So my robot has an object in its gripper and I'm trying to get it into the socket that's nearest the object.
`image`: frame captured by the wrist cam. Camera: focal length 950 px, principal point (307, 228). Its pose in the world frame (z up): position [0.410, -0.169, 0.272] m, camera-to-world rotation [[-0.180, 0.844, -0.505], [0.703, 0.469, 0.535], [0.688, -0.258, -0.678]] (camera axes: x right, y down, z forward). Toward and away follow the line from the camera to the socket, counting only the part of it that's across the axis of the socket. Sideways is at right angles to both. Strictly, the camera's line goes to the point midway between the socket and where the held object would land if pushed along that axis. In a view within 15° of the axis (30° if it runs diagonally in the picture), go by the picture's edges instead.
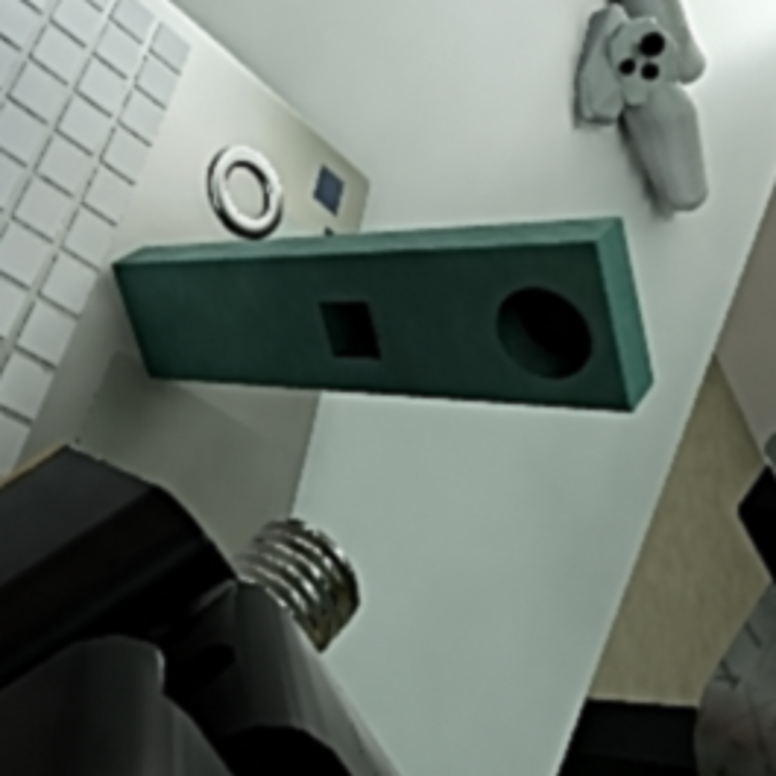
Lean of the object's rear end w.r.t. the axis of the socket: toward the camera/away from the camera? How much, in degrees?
away, 5 degrees
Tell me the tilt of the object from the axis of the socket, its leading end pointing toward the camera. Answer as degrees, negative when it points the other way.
5
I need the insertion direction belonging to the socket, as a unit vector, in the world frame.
[-0.77, 0.64, 0.00]
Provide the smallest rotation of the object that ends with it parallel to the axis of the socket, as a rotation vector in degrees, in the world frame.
[-2, -3, -3]
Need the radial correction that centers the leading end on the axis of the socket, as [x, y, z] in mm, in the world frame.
[0.3, 0.4, 0.1]
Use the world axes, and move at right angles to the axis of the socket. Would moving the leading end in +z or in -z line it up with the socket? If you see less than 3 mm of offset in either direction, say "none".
none
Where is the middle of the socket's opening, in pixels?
(542, 333)
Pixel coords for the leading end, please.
(315, 564)
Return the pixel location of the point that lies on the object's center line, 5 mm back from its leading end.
(296, 585)
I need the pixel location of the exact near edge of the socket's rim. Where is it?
(571, 303)
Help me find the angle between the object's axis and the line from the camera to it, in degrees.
60 degrees
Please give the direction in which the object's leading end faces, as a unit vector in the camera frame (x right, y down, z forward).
[0.61, -0.41, 0.68]
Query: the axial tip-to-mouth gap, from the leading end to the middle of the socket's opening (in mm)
86.0 mm
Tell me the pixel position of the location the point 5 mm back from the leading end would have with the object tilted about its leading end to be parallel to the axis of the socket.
(296, 583)
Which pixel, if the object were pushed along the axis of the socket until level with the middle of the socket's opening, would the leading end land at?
(540, 332)
